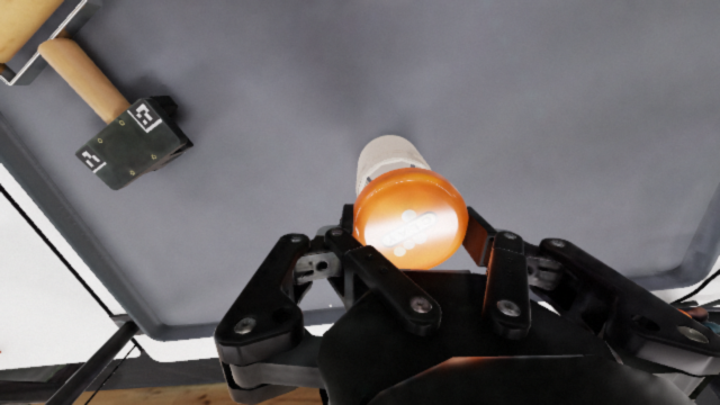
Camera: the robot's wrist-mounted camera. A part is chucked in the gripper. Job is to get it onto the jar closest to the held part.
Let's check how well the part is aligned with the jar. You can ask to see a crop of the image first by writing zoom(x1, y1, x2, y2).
zoom(290, 110, 470, 290)
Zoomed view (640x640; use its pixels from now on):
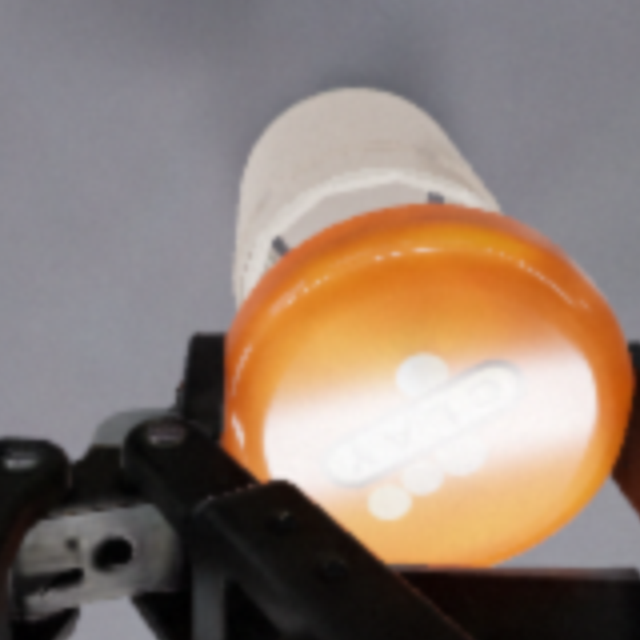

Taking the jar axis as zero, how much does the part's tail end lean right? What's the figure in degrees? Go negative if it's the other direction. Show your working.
Leading end at [413, 387]
10 mm back along its center line: [422, 416]
If it were straight, that would be at [421, 415]
The difference has a component of 0.5 px right
At about 5.76 px/mm, that's 0.5 / 5.76 = 0.1 mm
Its tail end leans asin(0.1 / 10) = 1° that way, so its leading end points left
Final answer: 1

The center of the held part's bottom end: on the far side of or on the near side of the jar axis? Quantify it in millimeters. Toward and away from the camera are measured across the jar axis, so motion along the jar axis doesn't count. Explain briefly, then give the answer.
Leading end at [413, 387], jar at [381, 307]
Gap along the axis ≈ 46.6 mm
Pushed straight on, it lands at [382, 287]
Its miss has a component of 18.6 px to the near side
Scale that way ≈ 3.85 px/mm
Offset = 18.6 / 3.85 = 4.8 mm
Final answer: near side, 4.8 mm

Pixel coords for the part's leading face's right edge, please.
[609, 332]

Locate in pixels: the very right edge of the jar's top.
[517, 267]

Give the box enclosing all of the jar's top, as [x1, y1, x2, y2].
[245, 174, 519, 423]

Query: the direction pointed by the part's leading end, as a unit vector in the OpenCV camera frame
[0.00, -0.45, 0.89]

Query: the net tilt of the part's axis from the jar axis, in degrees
1°
